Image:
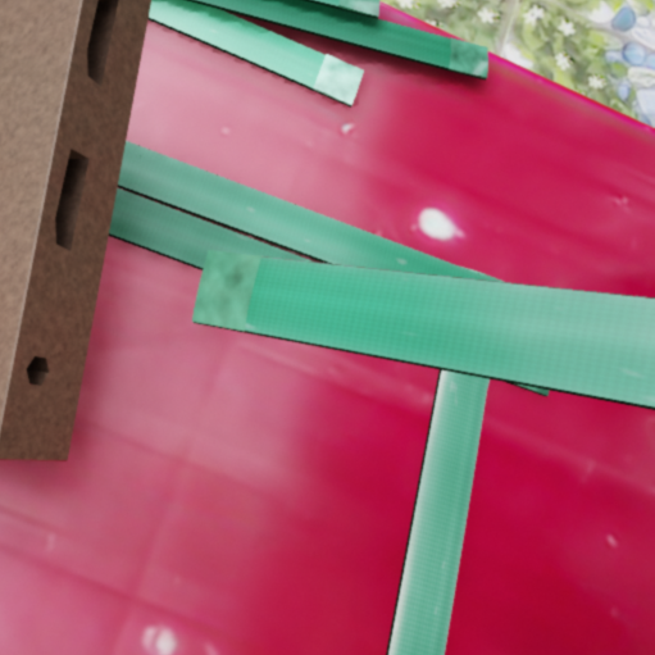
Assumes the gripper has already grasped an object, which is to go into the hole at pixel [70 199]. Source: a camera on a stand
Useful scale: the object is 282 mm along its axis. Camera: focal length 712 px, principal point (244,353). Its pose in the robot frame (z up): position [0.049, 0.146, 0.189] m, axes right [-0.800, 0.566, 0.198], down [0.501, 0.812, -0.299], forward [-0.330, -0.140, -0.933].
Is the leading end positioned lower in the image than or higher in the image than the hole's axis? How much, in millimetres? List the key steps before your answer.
Leading end at (200,286), hole at (70,199)
Gap along the axis ≈ 27.3 mm
Pushed straight in, it lands at (98,278)
Its miss has a component of 77.6 px toward the bottom of the picture
Scale that way ≈ 4.59 px/mm
Offset = 77.6 / 4.59 = 16.9 mm
Answer: lower, 16.9 mm
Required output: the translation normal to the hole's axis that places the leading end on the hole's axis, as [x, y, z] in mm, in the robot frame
[-1.1, -13.4, 14.2]
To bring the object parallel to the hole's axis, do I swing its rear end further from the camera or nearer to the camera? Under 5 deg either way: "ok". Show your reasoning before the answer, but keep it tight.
If it were straight, the object would be seen about 58° from end-on
It's seen about 50° from end-on
Its rear end leans 58 - 50 = 8° nearer to the camera, so its leading end points further from the camera
Answer: further
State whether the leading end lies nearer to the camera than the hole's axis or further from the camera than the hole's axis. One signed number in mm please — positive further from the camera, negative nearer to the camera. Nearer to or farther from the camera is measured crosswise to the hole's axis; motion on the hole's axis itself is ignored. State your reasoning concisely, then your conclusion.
Leading end at (200,286), hole at (70,199)
Gap along the axis ≈ 27.3 mm
Pushed straight in, it lands at (98,278)
Its miss has a component of 29.3 px further from the camera
Scale that way ≈ 3.03 px/mm
Offset = 29.3 / 3.03 = 9.7 mm
Answer: +9.7
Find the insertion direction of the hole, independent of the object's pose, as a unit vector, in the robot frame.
[0.50, -0.65, -0.57]
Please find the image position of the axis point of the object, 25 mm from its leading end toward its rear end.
(300,300)
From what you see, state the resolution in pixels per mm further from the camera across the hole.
3.2
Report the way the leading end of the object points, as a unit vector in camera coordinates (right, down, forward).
[-0.79, -0.17, 0.59]
